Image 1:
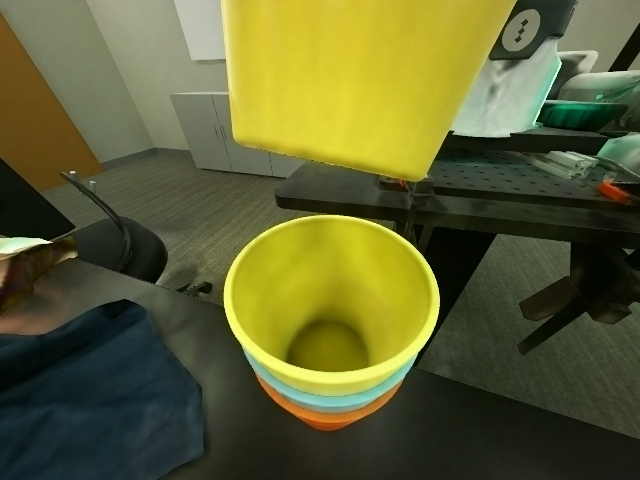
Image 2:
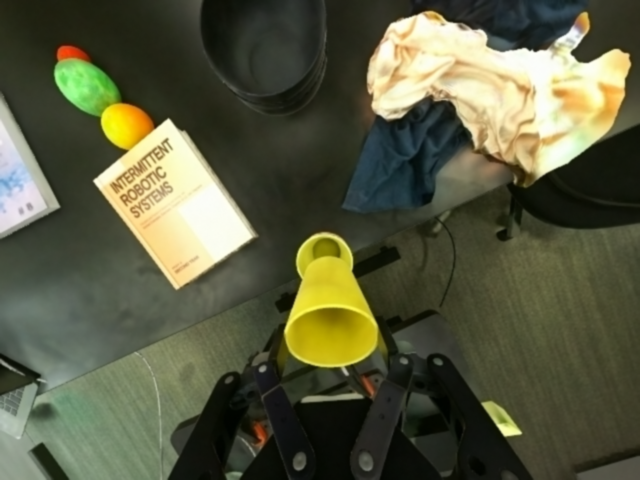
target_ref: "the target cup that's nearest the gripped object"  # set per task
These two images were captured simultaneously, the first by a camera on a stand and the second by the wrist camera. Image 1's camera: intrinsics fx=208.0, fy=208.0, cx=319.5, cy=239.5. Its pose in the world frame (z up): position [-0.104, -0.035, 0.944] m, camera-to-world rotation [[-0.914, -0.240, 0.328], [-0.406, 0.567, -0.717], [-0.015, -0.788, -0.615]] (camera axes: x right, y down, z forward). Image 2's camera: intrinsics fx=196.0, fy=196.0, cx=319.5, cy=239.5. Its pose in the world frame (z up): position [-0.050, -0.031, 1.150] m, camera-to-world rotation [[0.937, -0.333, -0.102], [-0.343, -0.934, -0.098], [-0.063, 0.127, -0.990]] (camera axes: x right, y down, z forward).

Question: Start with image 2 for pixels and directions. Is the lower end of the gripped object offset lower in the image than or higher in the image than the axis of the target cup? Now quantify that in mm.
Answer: 6 mm lower

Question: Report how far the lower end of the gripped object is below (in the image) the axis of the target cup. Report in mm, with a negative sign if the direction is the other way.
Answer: +6

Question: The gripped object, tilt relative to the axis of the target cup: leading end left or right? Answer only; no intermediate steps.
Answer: left

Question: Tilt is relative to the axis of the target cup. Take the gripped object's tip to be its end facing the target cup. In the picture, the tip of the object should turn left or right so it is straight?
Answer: right

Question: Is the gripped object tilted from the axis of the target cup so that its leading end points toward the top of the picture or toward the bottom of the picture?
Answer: up

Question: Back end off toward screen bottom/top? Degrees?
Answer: Toward screen bottom, 21°

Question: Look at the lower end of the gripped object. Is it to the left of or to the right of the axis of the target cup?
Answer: right

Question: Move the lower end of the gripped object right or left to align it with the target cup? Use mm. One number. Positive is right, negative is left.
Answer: -6
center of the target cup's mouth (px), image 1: (329, 266)
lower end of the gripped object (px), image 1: (328, 163)
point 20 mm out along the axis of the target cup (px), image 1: (330, 224)
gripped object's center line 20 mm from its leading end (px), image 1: (343, 89)
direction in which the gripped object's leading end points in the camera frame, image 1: [-0.19, 0.92, 0.34]
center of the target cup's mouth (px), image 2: (324, 262)
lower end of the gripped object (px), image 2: (328, 275)
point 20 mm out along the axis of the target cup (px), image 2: (323, 266)
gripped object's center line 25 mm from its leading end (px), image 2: (329, 289)
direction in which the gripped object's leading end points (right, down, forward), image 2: [0.00, -0.47, 0.88]
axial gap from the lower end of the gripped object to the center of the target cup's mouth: 37 mm
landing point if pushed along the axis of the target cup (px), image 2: (328, 267)
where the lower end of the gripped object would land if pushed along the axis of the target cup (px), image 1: (327, 252)
